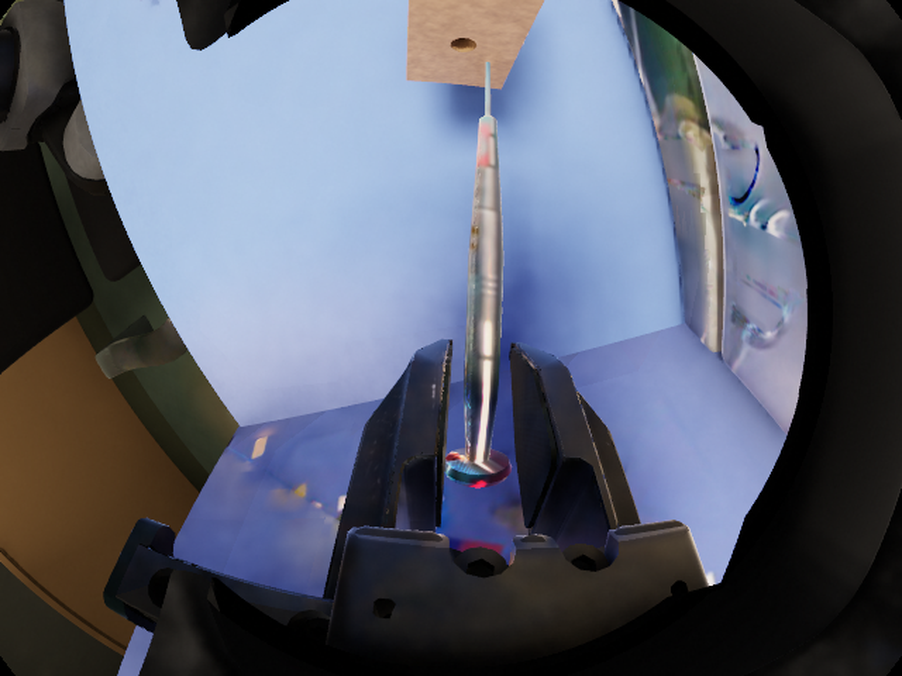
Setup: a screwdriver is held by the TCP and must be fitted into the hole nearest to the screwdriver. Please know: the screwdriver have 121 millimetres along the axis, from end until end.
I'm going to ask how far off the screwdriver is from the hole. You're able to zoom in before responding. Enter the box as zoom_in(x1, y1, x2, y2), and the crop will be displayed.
zoom_in(410, 0, 560, 150)
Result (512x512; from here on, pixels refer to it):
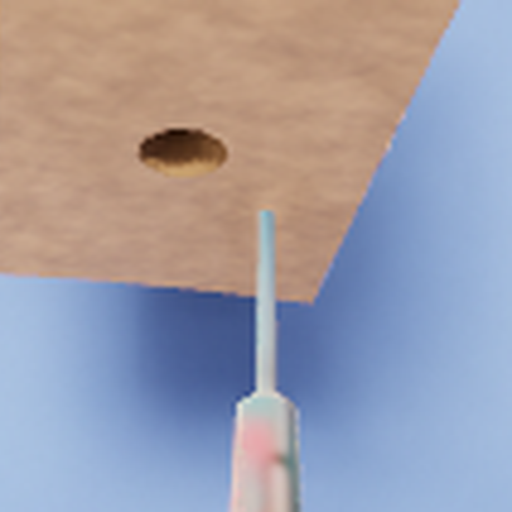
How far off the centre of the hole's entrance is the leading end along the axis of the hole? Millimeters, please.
0.8 mm
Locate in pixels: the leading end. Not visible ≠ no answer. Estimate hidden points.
[266, 213]
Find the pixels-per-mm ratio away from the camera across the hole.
7.3
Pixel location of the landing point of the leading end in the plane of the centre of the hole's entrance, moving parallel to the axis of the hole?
[266, 207]
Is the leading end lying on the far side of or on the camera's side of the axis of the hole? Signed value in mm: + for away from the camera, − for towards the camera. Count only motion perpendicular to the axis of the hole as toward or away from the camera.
7.5
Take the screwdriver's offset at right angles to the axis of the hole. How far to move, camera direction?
7.5 mm toward the camera.
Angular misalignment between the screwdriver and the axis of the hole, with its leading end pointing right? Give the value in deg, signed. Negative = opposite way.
-1
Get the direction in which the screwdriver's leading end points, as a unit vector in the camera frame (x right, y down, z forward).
[0.02, -0.99, -0.17]
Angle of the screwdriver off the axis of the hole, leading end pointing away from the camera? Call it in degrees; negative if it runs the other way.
-5
